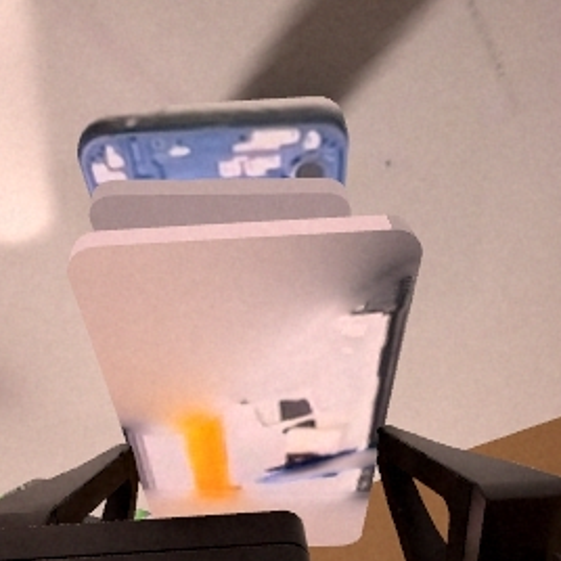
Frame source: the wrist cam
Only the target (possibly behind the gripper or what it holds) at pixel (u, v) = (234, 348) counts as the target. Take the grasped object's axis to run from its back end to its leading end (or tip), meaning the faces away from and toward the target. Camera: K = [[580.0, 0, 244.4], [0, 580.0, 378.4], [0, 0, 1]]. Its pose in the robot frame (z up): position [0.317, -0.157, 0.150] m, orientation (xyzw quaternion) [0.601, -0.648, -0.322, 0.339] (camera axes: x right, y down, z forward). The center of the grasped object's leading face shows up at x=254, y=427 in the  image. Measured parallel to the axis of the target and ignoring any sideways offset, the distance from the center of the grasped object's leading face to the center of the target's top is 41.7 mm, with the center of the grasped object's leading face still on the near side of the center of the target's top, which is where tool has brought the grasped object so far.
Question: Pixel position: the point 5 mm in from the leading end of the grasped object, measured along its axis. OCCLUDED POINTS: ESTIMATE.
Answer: x=255, y=440
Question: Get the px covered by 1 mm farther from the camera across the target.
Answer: 1.6
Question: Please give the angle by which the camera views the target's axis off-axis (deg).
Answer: 53°
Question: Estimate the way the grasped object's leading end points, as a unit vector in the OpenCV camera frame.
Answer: [-0.05, -0.74, 0.67]
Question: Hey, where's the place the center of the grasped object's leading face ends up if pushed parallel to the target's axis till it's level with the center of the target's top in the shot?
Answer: x=247, y=326
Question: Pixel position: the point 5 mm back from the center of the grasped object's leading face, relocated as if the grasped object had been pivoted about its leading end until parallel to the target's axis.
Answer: x=255, y=441
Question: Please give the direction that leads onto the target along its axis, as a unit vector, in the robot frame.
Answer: [0.00, 0.00, -1.00]
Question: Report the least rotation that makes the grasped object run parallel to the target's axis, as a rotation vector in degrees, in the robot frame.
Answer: [0, -8, 0]
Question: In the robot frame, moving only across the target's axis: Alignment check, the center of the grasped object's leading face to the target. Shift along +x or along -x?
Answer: -x
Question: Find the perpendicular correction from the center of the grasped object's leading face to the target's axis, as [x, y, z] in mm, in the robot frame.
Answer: [-12.5, 5.4, 0.0]
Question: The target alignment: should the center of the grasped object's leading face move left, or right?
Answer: left
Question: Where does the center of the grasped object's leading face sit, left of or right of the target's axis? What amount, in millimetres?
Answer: right, 5.2 mm
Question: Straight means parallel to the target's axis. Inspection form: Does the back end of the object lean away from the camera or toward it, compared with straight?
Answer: The back end leans 8° toward the camera.
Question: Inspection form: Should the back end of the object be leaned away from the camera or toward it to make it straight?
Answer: The back end should be leaned 8° away from the camera.
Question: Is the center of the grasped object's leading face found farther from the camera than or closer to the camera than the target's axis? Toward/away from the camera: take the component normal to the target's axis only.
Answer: closer
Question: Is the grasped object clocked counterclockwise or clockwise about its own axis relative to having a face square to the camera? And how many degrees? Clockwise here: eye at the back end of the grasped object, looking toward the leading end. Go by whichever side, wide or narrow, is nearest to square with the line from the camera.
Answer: clockwise, 1°
